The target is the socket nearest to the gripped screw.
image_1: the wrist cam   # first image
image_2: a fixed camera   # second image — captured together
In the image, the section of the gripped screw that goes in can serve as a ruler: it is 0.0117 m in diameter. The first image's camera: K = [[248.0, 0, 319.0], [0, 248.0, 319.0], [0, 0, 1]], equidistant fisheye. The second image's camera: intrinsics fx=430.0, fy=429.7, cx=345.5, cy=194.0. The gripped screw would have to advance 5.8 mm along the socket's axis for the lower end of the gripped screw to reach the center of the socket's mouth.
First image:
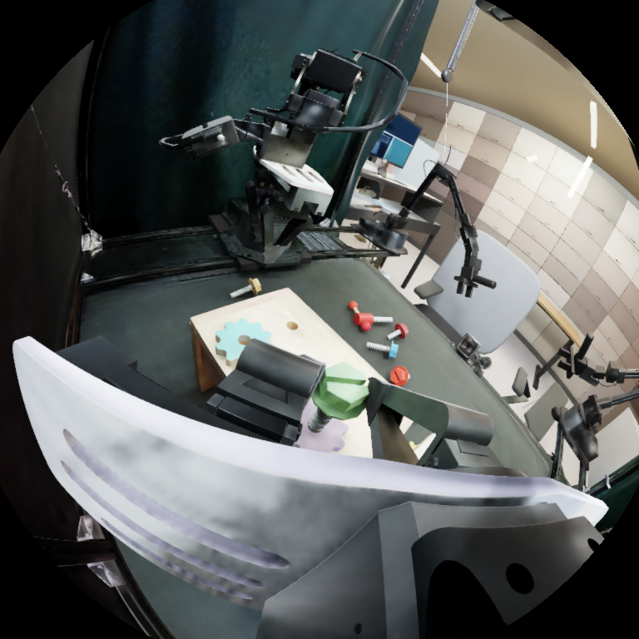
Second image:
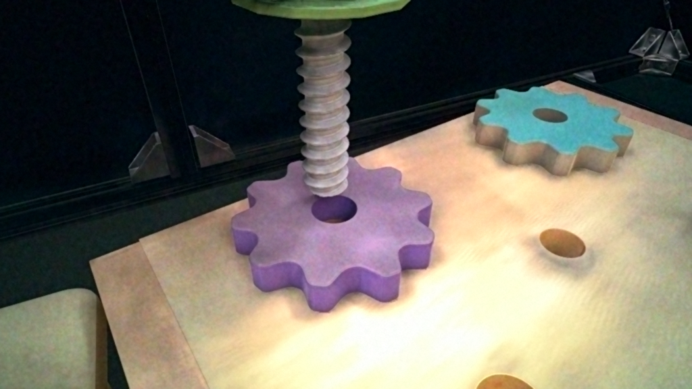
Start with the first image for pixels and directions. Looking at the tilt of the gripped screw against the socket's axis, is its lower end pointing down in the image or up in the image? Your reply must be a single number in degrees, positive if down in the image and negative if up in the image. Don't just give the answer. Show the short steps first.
Lower end at x=315, y=424
50 mm back along its center line: x=340, y=388
If it were straight, that would be at x=341, y=389
The difference has a component of 1.1 px up in the image
At about 1.5 px/mm, that's 1.1 / 1.5 = 0.7 mm
Its top leans asin(0.7 / 50) = 1° that way, so its lower end points down in the image
Answer: +1
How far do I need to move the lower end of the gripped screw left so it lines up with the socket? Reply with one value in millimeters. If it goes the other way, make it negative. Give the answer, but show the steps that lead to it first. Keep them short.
Lower end at x=315, y=424, socket at x=315, y=425
Gap along the axis ≈ 5.8 mm
Pushed straight in, it lands at x=313, y=427
Its miss has a component of 2.6 px left
Scale that way ≈ 1.32 px/mm
Offset = 2.6 / 1.32 = 2.0 mm
Answer: -2.0
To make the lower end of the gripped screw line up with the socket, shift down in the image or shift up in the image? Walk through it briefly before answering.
Lower end at x=315, y=424, socket at x=315, y=425
Gap along the axis ≈ 5.8 mm
Pushed straight in, it lands at x=313, y=427
Its miss has a component of 2.5 px down in the image
Scale that way ≈ 1.21 px/mm
Offset = 2.5 / 1.21 = 2.1 mm
Answer: up
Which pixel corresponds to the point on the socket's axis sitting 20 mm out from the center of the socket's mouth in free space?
x=324, y=414
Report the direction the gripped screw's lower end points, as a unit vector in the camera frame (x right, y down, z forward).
[-0.30, 0.72, 0.62]
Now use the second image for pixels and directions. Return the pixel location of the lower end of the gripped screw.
x=327, y=185
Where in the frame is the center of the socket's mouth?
x=334, y=208
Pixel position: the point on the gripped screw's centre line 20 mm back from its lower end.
x=326, y=115
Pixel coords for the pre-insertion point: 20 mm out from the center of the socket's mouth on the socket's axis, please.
x=332, y=141
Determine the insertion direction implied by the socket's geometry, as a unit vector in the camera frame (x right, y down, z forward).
[0.00, 0.80, 0.60]
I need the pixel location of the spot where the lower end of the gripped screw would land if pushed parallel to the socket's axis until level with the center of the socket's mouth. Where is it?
x=328, y=202
